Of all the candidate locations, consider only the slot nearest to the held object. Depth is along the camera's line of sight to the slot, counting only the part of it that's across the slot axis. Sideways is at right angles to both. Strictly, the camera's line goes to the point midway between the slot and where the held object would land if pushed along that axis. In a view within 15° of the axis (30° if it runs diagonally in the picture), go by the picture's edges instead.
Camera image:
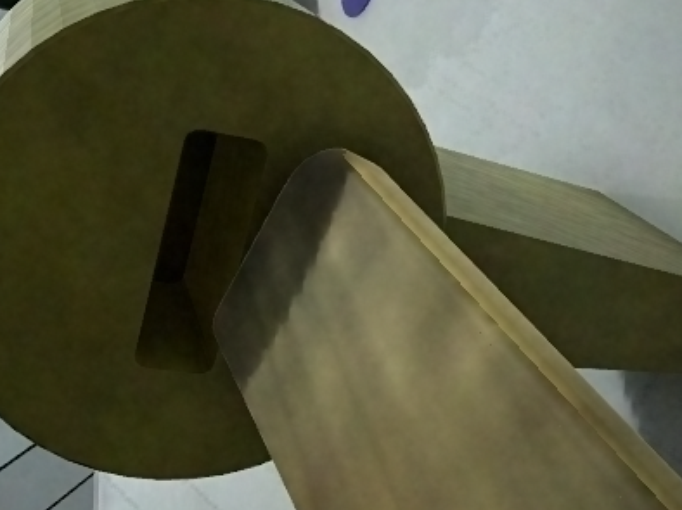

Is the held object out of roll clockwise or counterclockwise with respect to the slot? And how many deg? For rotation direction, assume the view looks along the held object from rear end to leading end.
Clockwise, 16°
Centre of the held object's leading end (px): [282, 229]
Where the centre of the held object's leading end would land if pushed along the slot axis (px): [274, 217]
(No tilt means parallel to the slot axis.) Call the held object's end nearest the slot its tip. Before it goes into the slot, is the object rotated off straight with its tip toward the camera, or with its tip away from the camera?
It's rotated with its tip toward the camera.
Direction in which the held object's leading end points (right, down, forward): [-0.22, -0.35, 0.91]
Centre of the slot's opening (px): [199, 256]
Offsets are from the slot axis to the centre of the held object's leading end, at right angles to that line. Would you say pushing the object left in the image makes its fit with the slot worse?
No
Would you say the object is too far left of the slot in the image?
No
